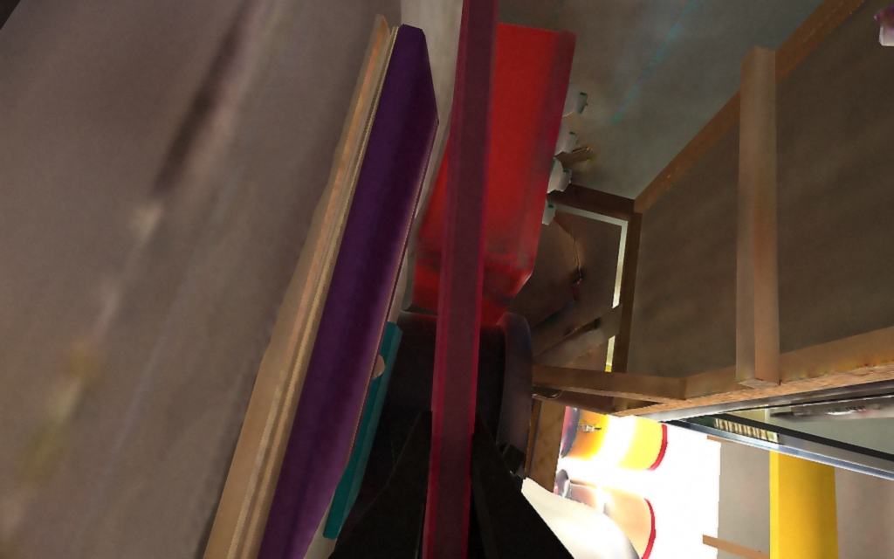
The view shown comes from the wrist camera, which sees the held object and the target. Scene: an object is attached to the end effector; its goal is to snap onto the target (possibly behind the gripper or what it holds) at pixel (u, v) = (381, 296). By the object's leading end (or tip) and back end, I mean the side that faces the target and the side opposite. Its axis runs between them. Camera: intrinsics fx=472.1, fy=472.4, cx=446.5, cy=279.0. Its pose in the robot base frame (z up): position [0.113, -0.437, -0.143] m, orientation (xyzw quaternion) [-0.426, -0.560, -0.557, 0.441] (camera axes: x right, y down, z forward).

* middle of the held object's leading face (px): (439, 313)
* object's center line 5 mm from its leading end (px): (451, 314)
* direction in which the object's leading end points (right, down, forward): [-1.00, -0.07, -0.02]
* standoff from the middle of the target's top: 28 mm
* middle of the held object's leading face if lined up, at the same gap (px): (439, 310)
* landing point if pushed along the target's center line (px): (371, 296)
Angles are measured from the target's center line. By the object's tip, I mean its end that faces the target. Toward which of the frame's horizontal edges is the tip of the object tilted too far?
Toward the bottom edge
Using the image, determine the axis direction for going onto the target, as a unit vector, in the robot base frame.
[0.00, 0.00, -1.00]
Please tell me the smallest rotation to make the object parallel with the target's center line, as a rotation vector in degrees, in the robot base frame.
[1, 10, 0]
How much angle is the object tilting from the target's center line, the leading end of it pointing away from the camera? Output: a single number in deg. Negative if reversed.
-0.1
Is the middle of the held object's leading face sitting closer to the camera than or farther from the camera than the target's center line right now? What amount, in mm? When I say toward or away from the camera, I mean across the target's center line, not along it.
Can't tell exactly from this view: somewhere between 43 mm closer and 25 mm closer. A closer look or another angle would help.
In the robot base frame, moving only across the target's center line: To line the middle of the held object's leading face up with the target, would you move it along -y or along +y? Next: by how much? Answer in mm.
Can't tell exactly from this view: probably between 26 mm +y and 41 mm +y. I'd look again from closer, or from another side.
